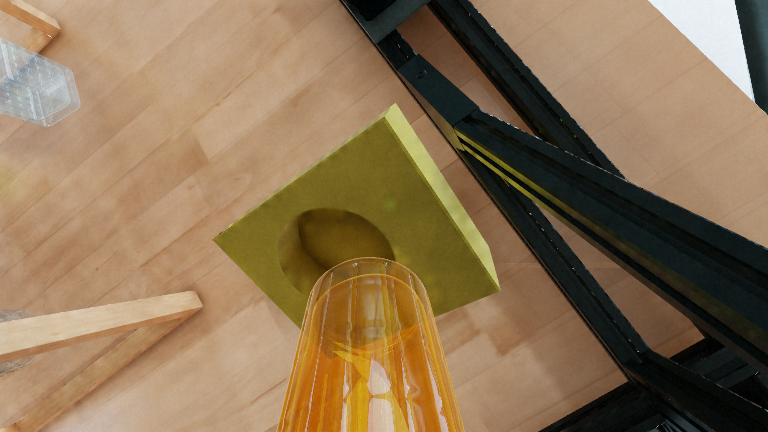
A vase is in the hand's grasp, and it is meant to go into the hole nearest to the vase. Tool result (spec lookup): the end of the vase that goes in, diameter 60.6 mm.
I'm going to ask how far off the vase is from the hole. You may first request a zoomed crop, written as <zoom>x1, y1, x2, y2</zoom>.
<zoom>220, 132, 520, 432</zoom>
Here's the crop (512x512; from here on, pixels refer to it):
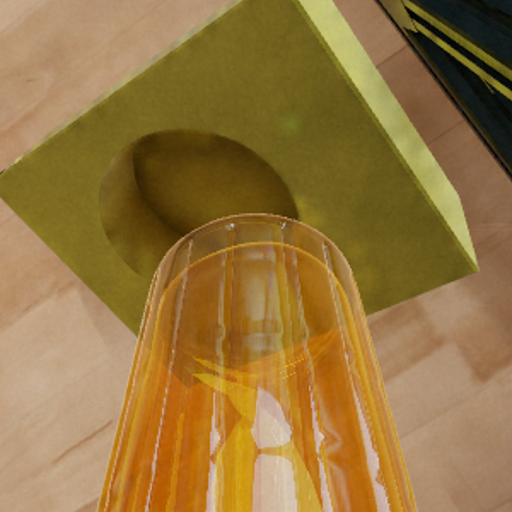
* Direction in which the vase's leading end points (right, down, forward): [-0.06, -0.44, 0.90]
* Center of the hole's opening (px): [197, 222]
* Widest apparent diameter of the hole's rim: 208 px
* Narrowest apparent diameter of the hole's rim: 165 px
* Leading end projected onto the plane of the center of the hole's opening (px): [257, 279]
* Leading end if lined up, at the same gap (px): [191, 235]
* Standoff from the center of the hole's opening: 6.3 mm
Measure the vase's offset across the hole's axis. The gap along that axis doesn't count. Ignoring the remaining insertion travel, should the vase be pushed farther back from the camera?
No.
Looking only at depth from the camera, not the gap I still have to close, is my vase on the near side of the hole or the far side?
It's on the far side.
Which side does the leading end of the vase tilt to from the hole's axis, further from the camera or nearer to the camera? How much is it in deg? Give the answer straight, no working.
4 degrees further
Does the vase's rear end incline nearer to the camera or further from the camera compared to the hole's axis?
Nearer
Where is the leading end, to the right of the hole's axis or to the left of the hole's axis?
Right
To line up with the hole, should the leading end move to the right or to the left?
Left
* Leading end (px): [253, 293]
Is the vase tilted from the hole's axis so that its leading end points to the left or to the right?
Left
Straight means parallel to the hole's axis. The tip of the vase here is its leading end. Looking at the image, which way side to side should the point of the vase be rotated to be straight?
Right
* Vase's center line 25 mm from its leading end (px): [255, 359]
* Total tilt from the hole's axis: 12 degrees
